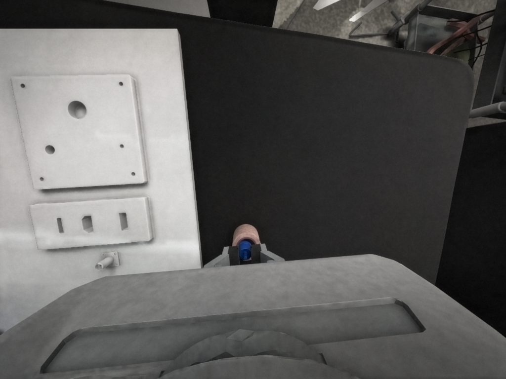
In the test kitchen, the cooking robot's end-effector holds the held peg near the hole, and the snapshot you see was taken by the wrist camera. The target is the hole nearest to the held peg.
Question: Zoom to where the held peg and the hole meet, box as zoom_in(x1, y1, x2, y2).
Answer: zoom_in(190, 170, 290, 270)
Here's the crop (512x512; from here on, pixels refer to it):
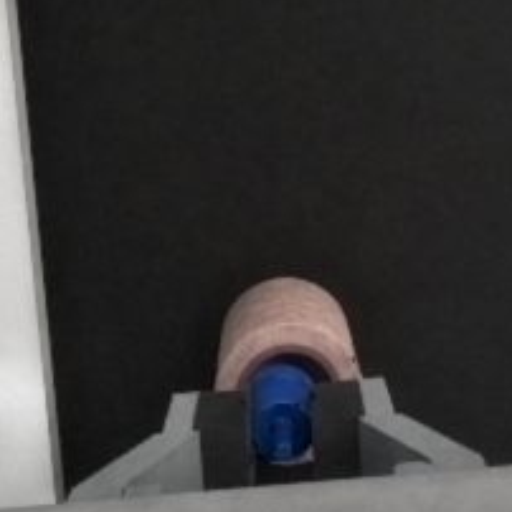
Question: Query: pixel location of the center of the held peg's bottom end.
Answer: (281, 394)
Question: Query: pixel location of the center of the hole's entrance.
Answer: (288, 395)
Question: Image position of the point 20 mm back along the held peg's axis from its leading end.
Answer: (282, 448)
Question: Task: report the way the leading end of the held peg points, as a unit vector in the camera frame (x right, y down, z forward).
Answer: [-0.06, -0.13, 0.99]
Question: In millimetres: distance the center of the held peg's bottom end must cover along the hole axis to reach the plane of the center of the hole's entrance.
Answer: 4 mm
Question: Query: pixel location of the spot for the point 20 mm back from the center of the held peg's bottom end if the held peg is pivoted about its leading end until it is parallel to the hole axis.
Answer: (283, 445)
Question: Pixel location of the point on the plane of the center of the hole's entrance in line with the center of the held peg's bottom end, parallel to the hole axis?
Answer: (280, 386)
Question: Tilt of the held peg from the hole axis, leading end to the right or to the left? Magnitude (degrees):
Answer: Right, 1°
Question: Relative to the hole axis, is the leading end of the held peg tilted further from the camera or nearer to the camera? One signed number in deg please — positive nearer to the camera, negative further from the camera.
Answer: 1
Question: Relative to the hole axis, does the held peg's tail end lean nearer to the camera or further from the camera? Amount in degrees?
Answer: Further, 1°
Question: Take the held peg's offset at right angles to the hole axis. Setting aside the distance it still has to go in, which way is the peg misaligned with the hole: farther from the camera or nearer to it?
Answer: Nearer
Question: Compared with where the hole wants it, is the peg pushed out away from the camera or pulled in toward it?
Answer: Pulled in
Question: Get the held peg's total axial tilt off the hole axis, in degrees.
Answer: 2°
